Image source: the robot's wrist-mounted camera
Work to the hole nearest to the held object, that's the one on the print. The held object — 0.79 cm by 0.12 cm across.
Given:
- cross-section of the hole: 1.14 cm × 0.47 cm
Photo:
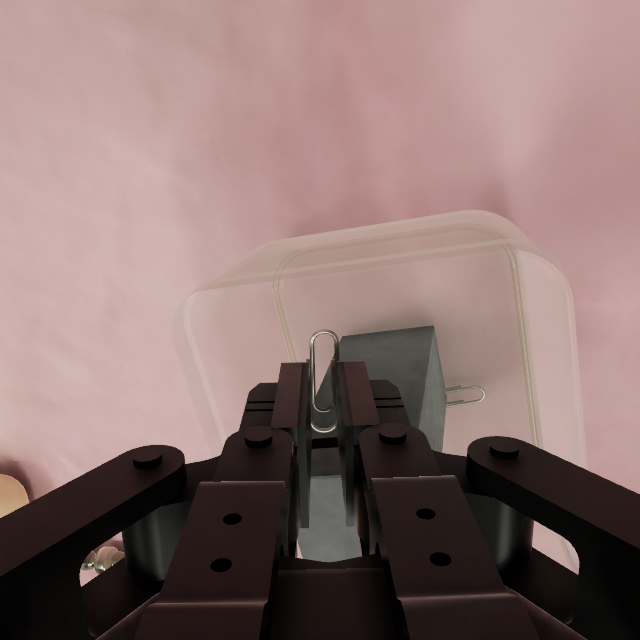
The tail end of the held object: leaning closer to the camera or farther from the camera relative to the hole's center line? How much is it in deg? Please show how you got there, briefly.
If it were straight, the held object would be seen about 59° from end-on
It's seen about 57° from end-on
Its tail end leans 59 - 57 = 2° closer to the camera, so its leading end points farther from the camera
So: Closer, 2 deg
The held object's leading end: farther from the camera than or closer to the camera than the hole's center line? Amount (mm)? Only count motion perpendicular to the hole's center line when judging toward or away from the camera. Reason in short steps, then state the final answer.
Leading end at [324, 432], hole at [329, 442]
Gap along the axis ≈ 6.4 mm
Pushed straight in, it lands at [330, 453]
Its miss has a component of 10.9 px closer to the camera
Scale that way ≈ 2.09 px/mm
Offset = 10.9 / 2.09 = 5.2 mm
So: Closer, 5.2 mm
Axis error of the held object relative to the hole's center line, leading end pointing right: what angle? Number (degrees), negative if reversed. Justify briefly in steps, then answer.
Leading end at [324, 432]
20 mm back along its center line: [322, 361]
If it were straight, that would be at [305, 362]
The difference has a component of 16.6 px right
At about 4.17 px/mm, that's 16.6 / 4.17 = 4.0 mm
Its tail end leans asin(4.0 / 20) = 12° that way, so its leading end points left
So: -12
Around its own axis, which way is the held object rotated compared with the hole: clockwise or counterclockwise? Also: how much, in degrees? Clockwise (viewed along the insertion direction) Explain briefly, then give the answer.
Across its leading end, its midline runs from [312, 433] to [336, 432]
Matched to the hole, that would run from [312, 431] to [336, 433]
So it's rolled about 15° counterclockwise
So: Counterclockwise, 15 deg
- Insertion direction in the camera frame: [0.23, 0.91, 0.36]
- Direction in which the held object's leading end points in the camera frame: [0.02, 0.92, 0.39]
